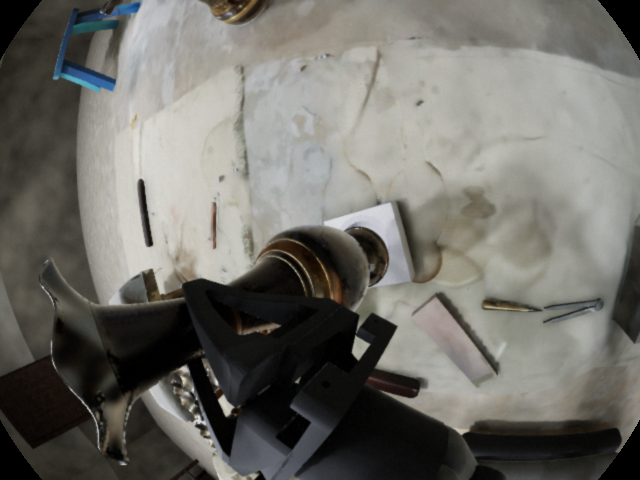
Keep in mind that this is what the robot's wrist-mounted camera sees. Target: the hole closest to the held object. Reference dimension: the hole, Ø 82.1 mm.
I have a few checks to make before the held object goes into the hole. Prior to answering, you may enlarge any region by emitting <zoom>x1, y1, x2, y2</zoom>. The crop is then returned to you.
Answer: <zoom>110, 80, 500, 470</zoom>
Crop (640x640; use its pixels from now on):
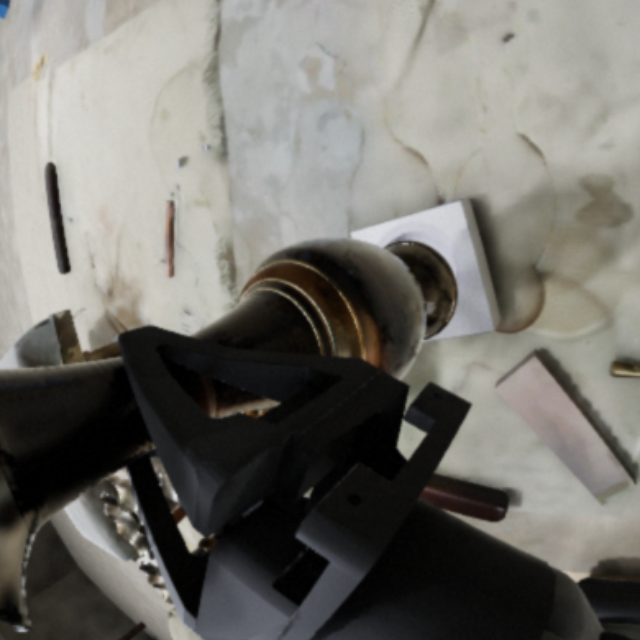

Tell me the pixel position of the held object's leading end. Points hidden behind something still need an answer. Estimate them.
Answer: (410, 290)

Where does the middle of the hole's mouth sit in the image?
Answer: (416, 271)

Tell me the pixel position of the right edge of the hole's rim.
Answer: (456, 276)

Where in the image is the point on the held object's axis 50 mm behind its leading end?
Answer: (380, 304)

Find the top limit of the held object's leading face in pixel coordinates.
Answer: (414, 240)

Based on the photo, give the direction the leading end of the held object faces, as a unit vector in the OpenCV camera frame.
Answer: [0.54, -0.12, 0.83]

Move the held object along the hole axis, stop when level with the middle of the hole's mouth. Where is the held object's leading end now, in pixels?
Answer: (443, 263)

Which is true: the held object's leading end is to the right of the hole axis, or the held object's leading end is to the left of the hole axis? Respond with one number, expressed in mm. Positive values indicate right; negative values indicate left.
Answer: 27

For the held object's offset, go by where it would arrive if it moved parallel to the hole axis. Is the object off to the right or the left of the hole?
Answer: It's off to the right.

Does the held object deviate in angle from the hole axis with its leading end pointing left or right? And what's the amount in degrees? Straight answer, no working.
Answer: Right, 4°

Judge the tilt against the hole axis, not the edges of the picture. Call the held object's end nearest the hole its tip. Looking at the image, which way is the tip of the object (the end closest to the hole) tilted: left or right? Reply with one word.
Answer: right

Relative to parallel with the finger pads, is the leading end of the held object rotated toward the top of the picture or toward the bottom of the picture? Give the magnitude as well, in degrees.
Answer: Up, 1°

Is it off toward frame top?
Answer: Yes

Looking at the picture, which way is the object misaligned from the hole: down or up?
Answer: Up

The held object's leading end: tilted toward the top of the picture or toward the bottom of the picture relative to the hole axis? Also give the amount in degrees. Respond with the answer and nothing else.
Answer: Down, 5°

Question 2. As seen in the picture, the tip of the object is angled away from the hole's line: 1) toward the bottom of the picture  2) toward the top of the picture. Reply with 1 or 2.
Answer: 1
